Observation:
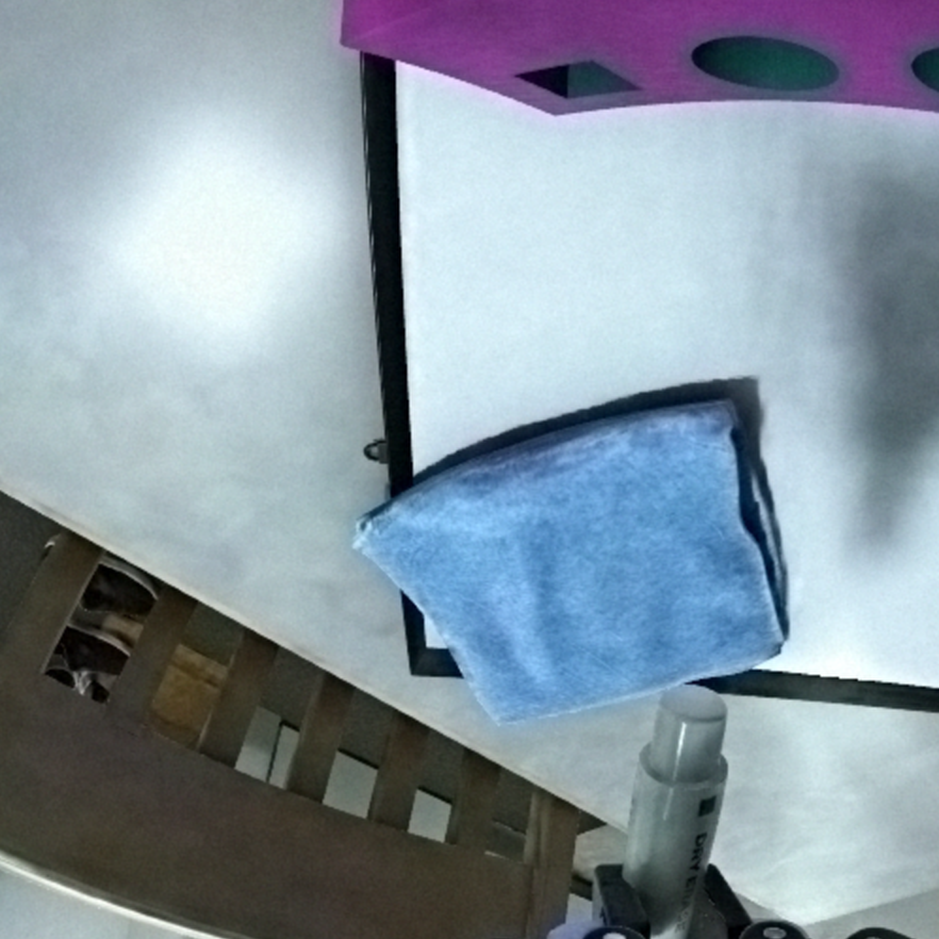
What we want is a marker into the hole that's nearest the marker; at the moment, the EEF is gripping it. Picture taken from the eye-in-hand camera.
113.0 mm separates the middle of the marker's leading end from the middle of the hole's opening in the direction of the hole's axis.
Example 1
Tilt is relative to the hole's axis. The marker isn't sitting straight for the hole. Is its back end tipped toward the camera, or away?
Away

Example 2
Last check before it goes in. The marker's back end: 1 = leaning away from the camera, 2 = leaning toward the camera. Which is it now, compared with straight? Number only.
1

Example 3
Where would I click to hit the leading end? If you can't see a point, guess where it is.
[694, 700]

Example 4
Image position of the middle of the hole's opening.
[765, 65]

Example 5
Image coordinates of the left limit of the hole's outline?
[691, 58]

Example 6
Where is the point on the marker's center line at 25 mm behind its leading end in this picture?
[676, 804]

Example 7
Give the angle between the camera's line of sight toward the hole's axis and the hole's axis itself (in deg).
66.4 degrees

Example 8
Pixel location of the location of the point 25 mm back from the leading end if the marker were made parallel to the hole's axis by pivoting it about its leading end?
[673, 807]

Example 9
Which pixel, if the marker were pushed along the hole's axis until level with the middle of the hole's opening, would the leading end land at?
[763, 64]
